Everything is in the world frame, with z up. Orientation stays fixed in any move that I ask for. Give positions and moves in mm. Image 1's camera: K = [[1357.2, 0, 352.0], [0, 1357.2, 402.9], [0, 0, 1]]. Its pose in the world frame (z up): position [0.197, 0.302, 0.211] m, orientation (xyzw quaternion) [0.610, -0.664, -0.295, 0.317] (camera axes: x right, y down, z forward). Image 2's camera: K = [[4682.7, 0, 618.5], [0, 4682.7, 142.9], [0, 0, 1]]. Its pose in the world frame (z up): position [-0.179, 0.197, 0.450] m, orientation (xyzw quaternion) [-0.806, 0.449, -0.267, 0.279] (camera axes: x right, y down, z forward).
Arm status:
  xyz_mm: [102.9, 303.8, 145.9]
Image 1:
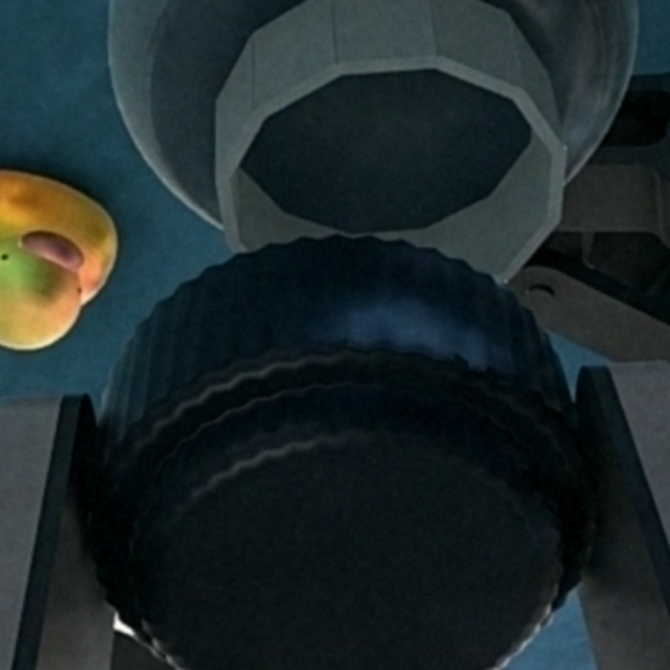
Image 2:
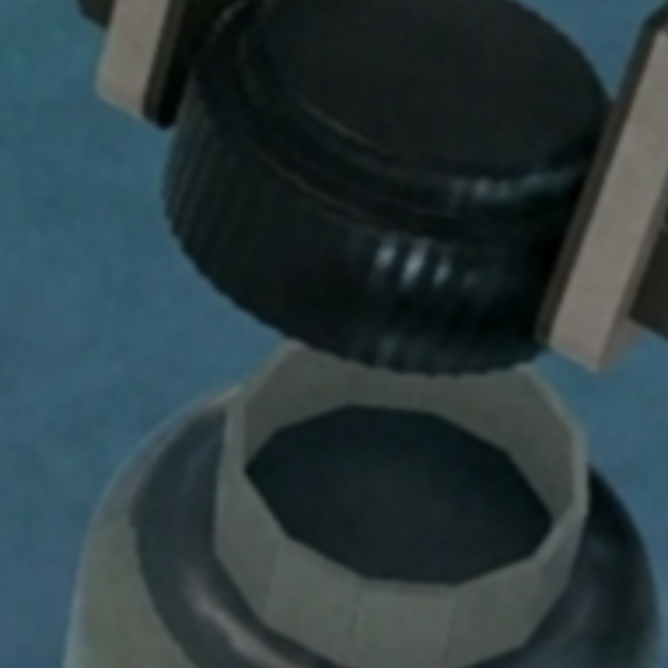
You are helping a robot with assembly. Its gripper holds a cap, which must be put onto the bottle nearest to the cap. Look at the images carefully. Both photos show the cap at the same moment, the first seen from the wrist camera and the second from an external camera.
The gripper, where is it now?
[102.9, 303.8, 145.9]
